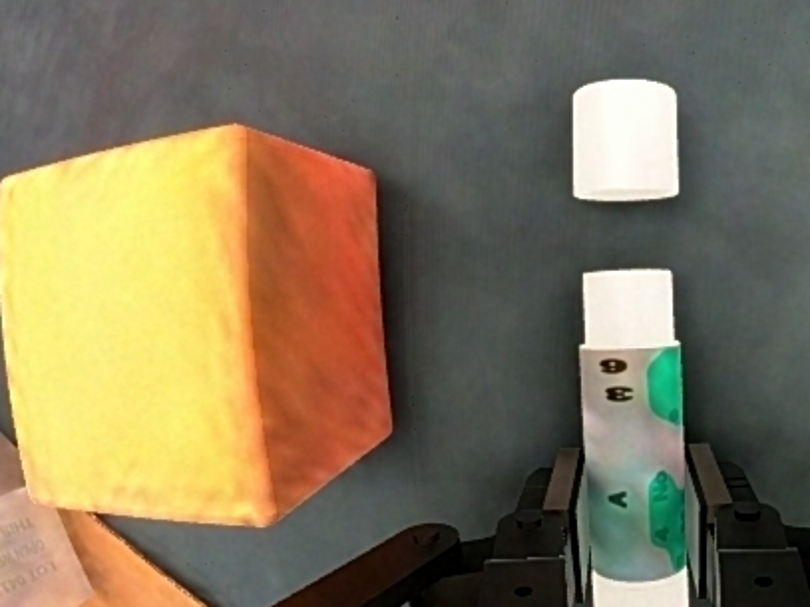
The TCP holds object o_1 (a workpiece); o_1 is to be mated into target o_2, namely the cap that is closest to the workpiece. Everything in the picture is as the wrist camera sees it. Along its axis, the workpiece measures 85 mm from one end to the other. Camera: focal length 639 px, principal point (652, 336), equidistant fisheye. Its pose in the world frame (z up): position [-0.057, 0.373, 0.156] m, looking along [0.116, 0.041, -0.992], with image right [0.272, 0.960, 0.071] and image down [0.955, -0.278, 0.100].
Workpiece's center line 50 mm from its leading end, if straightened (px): (633, 482)
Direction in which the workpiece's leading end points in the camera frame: [-0.04, -1.00, -0.04]
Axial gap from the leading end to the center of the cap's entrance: 18 mm

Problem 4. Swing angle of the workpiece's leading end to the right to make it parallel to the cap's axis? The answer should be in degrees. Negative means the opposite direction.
+0.7

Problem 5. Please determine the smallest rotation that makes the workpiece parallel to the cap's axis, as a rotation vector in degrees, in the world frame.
[1, 3, -1]
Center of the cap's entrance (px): (626, 194)
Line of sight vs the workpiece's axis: 86.6°
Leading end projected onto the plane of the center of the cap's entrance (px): (625, 196)
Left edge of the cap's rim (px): (580, 196)
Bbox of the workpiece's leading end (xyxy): [583, 269, 670, 275]

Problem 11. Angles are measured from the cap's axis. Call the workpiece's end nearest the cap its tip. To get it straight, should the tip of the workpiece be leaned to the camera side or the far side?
Lean it 3.6° to the camera side.

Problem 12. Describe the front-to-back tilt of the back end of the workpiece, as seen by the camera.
Leaning toward the camera
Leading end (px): (627, 272)
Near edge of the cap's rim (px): (626, 188)

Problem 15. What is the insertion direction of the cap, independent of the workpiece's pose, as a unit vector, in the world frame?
[-0.97, 0.25, 0.00]

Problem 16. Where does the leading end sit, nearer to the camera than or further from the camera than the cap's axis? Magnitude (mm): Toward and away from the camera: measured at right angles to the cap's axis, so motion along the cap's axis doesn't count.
Unclear from this view: probably between 5 mm nearer and 11 mm further. I'd look again from closer, or from another side.
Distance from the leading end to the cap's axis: 2 mm
